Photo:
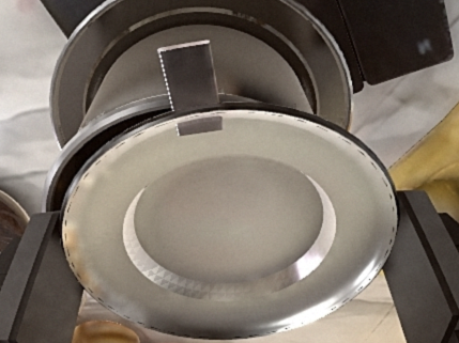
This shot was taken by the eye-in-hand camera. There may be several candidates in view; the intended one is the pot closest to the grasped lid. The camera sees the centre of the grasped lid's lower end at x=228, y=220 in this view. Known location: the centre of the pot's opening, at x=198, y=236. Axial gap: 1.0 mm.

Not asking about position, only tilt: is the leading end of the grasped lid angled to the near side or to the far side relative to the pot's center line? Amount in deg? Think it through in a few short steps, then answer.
If it were straight, the grasped lid would be seen about 45° from end-on
It's seen about 46° from end-on
Its back end leans 46 - 45 = 1° to the far side, so its leading end points to the near side
So: near side, 1°

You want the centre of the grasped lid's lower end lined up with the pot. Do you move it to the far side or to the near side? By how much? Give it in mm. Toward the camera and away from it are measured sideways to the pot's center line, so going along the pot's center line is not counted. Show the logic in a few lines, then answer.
Leading end at x=228, y=220, pot at x=198, y=236
Gap along the axis ≈ 1.0 mm
Pushed straight in, it lands at x=228, y=217
Its miss has a component of 18.3 px to the near side
Scale that way ≈ 3.03 px/mm
Offset = 18.3 / 3.03 = 6.0 mm
So: far side, 6.0 mm

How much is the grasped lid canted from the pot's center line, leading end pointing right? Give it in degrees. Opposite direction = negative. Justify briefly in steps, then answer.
Leading end at x=228, y=220
10 mm back along its center line: x=230, y=254
If it were straight, that would be at x=230, y=254
The difference has a component of 0.4 px right
At about 4.77 px/mm, that's 0.4 / 4.77 = 0.1 mm
Its back end leans asin(0.1 / 10) = 1° that way, so its leading end points left
So: -1
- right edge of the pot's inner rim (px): x=345, y=234
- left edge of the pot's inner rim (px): x=54, y=238
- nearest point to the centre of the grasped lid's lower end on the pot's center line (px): x=198, y=239
